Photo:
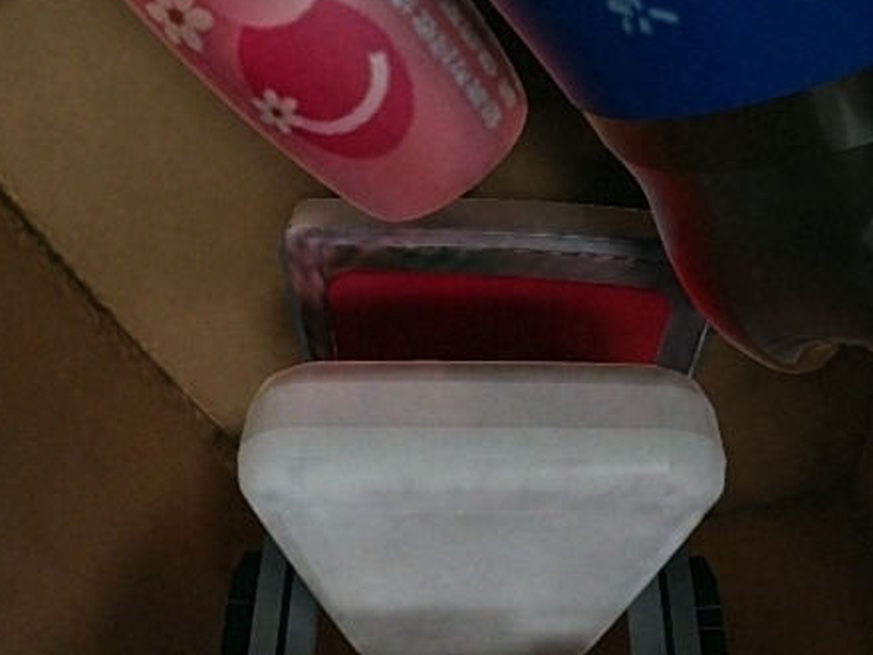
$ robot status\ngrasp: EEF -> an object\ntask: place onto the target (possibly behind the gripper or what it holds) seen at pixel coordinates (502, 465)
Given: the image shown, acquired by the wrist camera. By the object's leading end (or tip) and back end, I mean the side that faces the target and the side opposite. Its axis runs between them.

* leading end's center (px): (474, 516)
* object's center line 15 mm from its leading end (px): (474, 585)
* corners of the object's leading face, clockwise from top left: (265, 351), (699, 359), (575, 593), (363, 590)
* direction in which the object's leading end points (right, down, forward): [0.01, -0.85, 0.52]
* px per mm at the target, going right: 4.1
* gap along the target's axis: 21.8 mm
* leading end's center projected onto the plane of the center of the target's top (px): (474, 434)
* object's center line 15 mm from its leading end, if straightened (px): (474, 582)

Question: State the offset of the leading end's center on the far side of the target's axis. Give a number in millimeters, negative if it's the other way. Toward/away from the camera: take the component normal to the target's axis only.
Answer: -12.3

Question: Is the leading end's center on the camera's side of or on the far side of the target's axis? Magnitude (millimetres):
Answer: 12.3 mm to the camera's side

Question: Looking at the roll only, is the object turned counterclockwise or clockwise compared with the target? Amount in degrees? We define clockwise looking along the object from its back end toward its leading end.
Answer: 0°

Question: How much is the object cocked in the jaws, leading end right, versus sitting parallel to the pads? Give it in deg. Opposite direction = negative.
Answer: 0

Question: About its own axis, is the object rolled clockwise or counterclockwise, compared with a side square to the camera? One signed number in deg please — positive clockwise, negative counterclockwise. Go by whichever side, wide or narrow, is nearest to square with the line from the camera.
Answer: 1

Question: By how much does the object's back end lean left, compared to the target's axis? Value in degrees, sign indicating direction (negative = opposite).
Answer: 0

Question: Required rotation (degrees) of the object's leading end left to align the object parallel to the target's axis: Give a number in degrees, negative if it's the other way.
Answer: 0

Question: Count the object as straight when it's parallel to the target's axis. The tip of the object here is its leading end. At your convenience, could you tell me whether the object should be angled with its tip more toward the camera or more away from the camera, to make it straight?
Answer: Away

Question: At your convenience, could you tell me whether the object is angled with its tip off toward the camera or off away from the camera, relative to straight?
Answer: Toward

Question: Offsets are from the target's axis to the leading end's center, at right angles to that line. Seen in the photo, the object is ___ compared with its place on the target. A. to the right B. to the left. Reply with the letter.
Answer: B

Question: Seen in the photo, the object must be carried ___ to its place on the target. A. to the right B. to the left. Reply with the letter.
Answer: A
